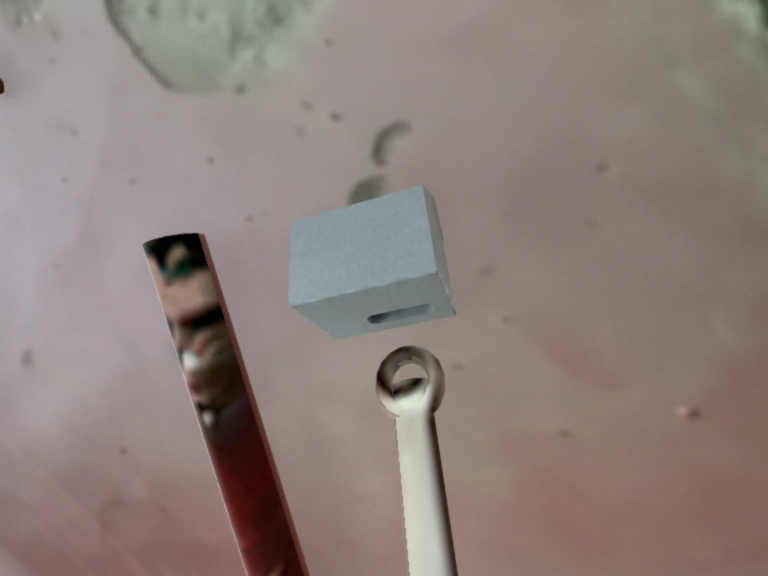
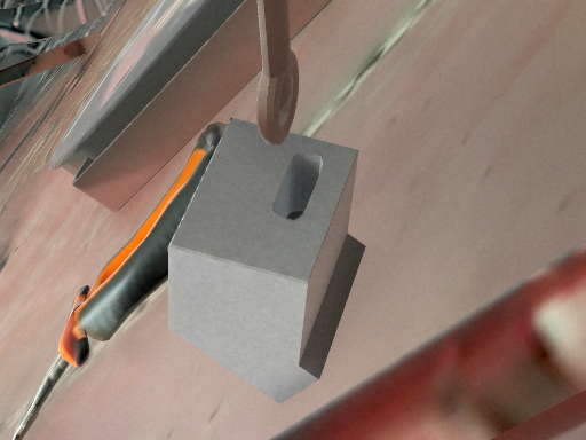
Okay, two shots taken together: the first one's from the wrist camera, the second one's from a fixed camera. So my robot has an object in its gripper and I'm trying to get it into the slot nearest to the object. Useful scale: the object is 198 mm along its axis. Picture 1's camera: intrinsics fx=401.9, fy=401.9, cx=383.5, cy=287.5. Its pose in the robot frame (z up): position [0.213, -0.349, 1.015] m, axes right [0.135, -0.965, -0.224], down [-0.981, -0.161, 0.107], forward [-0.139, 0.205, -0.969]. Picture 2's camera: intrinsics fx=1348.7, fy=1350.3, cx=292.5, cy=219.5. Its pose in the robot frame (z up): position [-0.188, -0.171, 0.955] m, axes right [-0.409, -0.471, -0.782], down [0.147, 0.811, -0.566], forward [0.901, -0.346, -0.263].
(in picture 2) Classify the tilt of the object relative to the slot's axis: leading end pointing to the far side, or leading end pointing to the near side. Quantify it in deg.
3° to the near side
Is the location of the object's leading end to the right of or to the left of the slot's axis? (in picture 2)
Left
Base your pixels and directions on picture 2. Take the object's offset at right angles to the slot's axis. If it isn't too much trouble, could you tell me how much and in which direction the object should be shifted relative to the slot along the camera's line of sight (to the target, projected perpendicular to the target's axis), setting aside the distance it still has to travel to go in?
3 mm toward the camera
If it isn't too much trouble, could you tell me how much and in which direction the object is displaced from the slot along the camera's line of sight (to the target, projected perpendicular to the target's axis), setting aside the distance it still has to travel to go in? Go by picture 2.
3 mm away from the camera
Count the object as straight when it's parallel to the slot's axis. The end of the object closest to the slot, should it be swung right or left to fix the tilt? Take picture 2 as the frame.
It should be swung left.
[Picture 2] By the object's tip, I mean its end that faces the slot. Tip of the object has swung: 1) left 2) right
2
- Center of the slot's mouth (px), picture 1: (400, 314)
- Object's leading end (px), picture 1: (404, 345)
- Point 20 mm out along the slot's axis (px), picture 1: (405, 360)
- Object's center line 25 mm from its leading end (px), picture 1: (411, 409)
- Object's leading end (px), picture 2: (280, 136)
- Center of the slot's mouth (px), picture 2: (298, 184)
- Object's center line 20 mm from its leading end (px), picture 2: (277, 83)
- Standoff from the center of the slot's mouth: 16 mm
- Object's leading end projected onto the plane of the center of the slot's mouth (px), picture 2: (277, 175)
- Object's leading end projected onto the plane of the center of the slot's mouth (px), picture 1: (399, 307)
